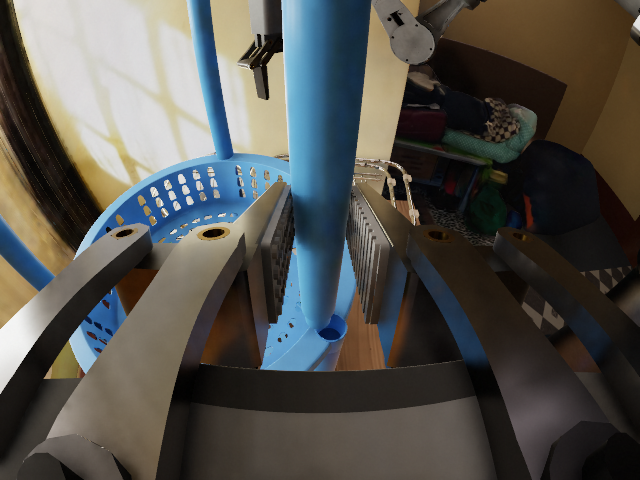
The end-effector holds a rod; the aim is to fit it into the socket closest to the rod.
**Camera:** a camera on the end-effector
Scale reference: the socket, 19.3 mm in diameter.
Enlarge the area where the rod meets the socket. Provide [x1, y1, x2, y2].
[260, 250, 370, 360]
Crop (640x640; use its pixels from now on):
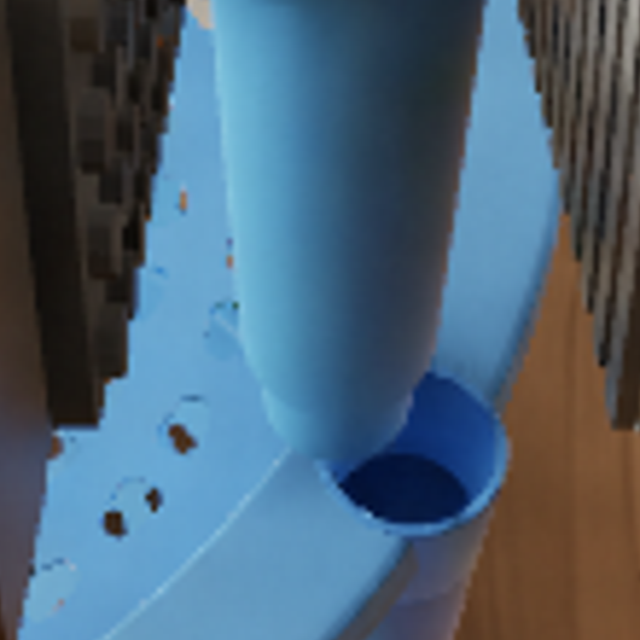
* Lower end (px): (337, 397)
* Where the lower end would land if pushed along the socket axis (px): (337, 404)
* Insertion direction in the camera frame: [-0.02, 0.64, 0.77]
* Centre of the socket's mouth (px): (411, 447)
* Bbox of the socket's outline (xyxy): [328, 373, 493, 524]
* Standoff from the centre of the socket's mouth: 2.1 mm
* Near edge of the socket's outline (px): (406, 524)
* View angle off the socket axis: 22°

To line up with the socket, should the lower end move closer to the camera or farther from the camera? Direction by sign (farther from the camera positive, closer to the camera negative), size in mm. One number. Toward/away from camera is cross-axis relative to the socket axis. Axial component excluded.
-4.9

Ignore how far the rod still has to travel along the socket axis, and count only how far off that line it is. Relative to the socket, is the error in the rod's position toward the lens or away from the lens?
Away from the lens
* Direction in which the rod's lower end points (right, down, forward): [-0.02, 0.64, 0.77]
